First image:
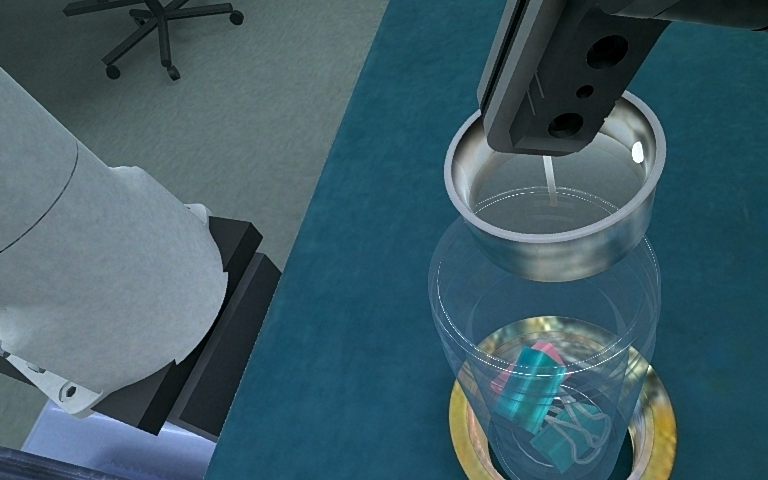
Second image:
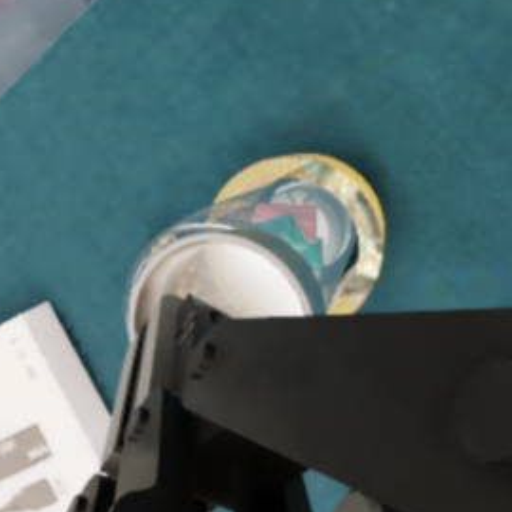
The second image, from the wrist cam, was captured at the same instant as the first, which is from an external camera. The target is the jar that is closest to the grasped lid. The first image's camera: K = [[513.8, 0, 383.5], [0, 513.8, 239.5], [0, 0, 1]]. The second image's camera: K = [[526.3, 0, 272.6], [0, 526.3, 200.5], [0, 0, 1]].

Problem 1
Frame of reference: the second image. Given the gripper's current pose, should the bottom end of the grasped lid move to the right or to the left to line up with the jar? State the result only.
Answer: Left
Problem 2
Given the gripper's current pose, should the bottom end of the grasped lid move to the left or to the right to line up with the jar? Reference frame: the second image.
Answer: Left
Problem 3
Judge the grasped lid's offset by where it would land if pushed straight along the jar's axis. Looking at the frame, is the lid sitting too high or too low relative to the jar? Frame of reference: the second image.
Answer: Too high
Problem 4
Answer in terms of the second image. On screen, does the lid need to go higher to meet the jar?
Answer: No
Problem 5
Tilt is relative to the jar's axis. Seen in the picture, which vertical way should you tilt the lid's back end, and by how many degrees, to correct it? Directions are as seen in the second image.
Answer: Down, 2°
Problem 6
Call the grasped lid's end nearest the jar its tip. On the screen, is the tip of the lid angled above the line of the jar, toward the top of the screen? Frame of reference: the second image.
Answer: No
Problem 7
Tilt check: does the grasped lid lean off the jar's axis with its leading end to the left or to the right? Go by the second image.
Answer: Right
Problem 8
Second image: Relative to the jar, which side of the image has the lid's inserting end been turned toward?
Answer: Right
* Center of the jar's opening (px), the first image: [536, 270]
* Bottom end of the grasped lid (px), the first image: [554, 205]
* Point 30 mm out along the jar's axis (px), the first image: [529, 205]
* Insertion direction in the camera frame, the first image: [0.28, 0.55, 0.79]
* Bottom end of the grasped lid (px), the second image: [245, 309]
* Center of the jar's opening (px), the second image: [210, 315]
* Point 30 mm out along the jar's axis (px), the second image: [171, 352]
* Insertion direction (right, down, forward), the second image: [0.23, -0.11, 0.97]
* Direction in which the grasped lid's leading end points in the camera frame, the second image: [0.28, -0.07, 0.96]
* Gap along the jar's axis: 10.0 mm
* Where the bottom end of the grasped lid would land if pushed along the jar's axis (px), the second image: [254, 299]
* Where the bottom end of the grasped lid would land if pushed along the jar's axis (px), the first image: [555, 226]
